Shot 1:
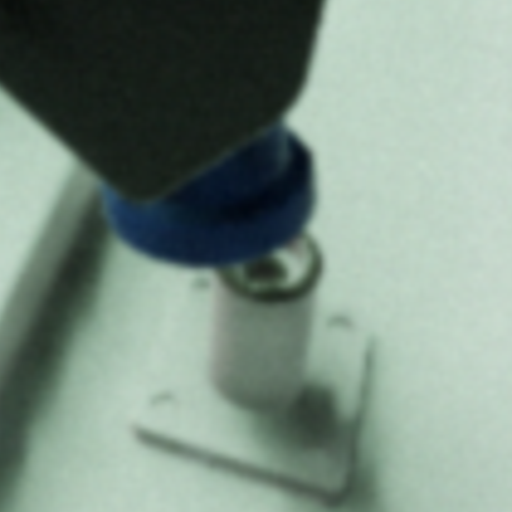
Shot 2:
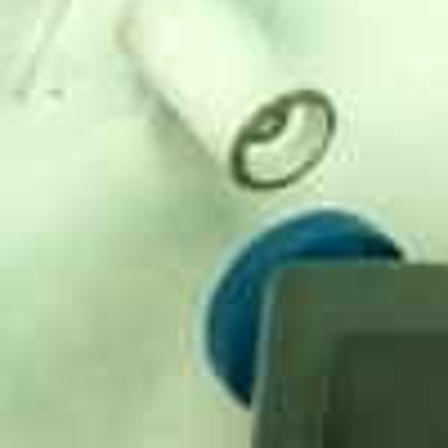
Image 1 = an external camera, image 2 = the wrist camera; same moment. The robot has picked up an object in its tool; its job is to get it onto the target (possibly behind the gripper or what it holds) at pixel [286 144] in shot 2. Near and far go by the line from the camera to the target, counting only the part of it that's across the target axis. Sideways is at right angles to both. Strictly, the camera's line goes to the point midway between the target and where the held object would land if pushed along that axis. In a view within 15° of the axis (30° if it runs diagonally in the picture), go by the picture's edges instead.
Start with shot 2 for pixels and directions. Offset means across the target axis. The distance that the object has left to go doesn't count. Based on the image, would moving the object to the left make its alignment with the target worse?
Yes
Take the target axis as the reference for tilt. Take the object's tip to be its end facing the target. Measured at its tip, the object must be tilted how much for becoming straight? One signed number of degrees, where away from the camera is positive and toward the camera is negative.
-13°
